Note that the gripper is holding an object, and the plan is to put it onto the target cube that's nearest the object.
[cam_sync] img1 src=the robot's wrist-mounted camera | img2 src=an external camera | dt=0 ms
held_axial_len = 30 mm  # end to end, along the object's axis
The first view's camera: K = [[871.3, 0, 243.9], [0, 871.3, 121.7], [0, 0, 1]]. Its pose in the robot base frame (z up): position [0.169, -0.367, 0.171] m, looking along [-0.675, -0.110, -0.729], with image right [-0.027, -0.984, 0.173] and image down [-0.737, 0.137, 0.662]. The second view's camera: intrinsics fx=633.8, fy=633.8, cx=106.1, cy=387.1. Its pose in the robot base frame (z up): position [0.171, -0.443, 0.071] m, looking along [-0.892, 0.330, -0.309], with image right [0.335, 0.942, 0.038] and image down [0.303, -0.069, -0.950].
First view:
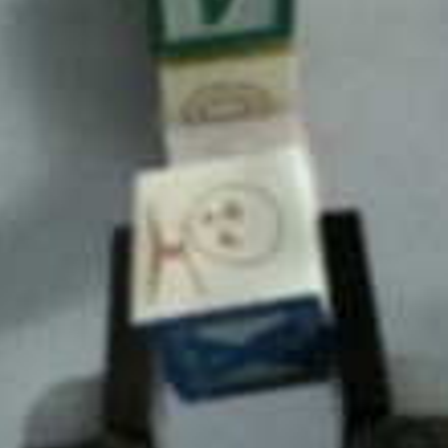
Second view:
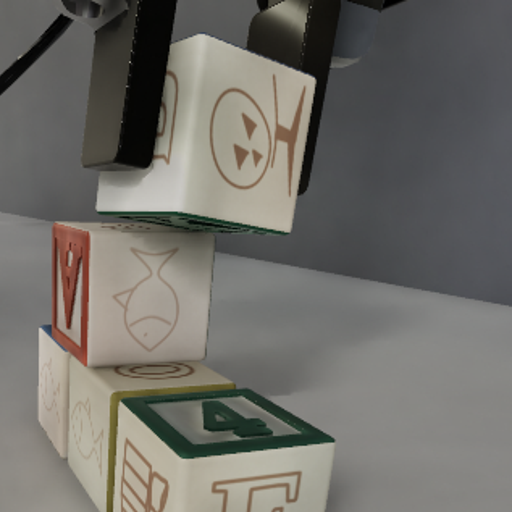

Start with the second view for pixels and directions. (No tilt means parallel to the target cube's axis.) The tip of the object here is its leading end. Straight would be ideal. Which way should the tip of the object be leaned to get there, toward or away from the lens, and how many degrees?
Away from the lens, 7°
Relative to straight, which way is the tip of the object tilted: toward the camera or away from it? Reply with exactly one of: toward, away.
toward
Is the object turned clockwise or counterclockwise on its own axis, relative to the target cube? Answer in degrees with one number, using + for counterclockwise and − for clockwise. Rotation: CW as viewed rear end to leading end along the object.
12
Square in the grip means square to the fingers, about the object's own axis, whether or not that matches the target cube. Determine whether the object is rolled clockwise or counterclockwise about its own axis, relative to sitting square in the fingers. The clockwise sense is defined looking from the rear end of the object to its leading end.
Counterclockwise
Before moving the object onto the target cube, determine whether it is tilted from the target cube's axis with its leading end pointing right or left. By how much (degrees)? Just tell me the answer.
Left, 4°
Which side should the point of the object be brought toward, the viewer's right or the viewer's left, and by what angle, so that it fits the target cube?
The viewer's right, 4°
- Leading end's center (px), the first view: (234, 205)
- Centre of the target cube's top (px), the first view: (228, 90)
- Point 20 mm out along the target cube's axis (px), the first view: (244, 155)
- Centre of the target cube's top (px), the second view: (162, 376)
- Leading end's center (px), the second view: (189, 225)
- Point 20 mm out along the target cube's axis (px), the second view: (168, 286)
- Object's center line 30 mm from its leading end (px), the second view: (212, 70)
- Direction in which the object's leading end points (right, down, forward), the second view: [-0.12, 0.97, 0.19]
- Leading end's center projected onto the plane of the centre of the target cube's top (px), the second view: (178, 374)
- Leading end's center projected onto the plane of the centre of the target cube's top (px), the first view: (209, 93)
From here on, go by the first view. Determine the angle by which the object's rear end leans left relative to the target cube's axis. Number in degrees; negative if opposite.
7
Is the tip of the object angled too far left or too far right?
Too far right
